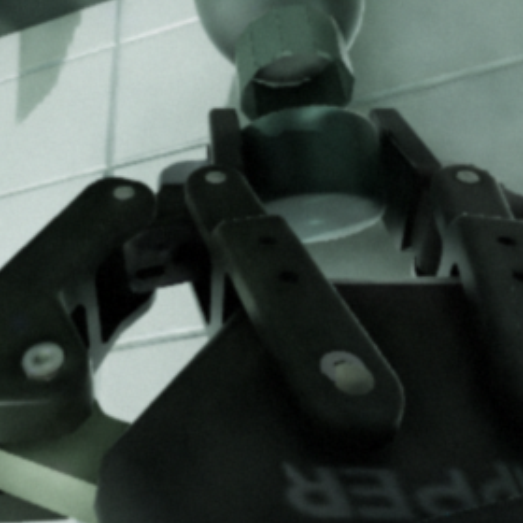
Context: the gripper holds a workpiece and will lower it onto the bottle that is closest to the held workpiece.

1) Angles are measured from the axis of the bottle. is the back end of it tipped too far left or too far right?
left

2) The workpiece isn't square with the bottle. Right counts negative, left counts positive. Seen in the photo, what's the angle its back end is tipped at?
4°

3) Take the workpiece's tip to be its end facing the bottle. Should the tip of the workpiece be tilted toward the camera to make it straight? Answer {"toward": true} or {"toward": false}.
{"toward": false}

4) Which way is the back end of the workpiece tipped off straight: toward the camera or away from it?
The back end is tipped away from the camera.

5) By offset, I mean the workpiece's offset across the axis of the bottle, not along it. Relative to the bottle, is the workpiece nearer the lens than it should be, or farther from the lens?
Nearer

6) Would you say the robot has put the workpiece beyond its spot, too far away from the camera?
No
